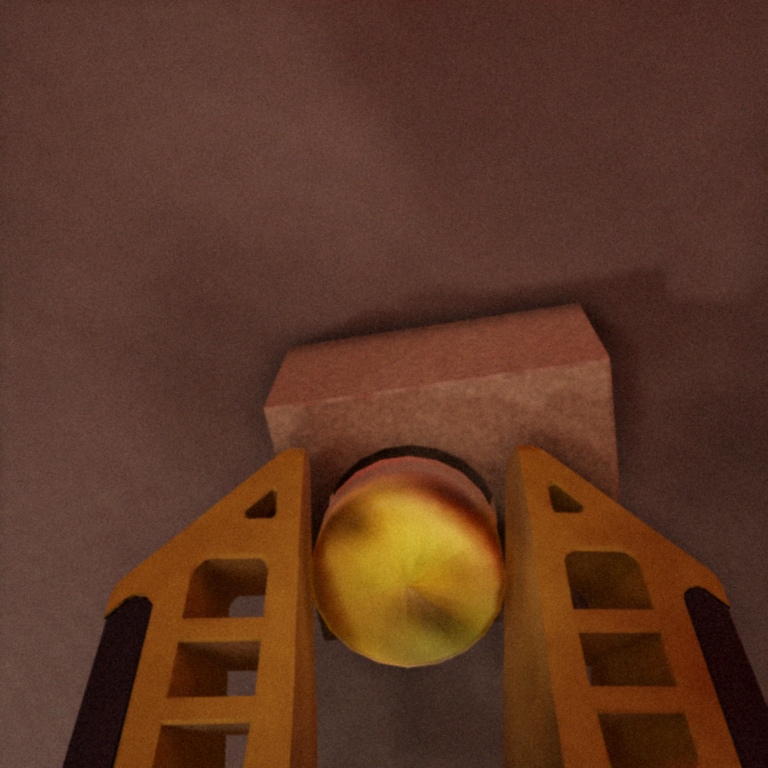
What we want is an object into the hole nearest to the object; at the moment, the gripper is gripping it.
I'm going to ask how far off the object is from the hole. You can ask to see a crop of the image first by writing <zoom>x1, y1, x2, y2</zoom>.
<zoom>210, 320, 540, 650</zoom>
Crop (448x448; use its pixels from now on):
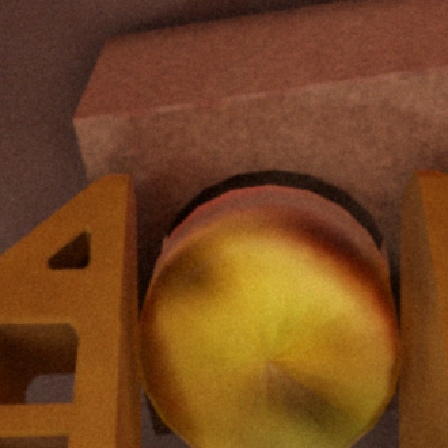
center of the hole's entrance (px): (274, 271)
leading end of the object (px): (270, 298)
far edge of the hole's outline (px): (271, 365)
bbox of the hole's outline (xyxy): [159, 169, 389, 365]
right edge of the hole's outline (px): (389, 275)
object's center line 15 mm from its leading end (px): (268, 353)
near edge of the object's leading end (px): (273, 184)
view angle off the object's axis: 25°
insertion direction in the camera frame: [0.05, -0.40, 0.91]
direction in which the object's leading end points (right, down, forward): [0.05, -0.23, 0.97]
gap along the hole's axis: 10 mm
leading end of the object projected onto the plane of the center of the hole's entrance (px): (271, 254)

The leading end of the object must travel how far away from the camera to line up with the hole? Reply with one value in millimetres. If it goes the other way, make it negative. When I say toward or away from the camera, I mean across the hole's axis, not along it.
3

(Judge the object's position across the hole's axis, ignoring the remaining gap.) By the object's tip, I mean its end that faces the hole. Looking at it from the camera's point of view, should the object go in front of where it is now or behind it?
behind

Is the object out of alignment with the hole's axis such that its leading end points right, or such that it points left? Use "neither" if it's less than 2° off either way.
neither

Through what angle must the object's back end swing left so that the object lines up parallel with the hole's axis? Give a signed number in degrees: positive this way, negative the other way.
0

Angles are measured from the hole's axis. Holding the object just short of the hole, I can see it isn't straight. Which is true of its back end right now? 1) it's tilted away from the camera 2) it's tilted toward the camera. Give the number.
2

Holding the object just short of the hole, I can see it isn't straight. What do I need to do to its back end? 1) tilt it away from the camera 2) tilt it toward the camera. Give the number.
1
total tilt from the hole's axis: 10°
